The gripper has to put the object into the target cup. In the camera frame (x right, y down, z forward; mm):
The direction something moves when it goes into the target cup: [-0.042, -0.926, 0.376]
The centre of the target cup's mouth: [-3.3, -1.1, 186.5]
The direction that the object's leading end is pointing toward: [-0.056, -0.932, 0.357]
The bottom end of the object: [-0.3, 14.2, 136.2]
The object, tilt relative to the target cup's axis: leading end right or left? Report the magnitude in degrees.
left, 1°

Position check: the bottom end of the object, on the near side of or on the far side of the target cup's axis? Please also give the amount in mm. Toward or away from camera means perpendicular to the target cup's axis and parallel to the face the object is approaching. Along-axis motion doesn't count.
near side, 40.9 mm

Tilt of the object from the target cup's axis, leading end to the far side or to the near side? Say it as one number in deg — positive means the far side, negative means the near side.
-1

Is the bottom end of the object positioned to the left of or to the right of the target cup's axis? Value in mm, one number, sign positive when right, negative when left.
1.8
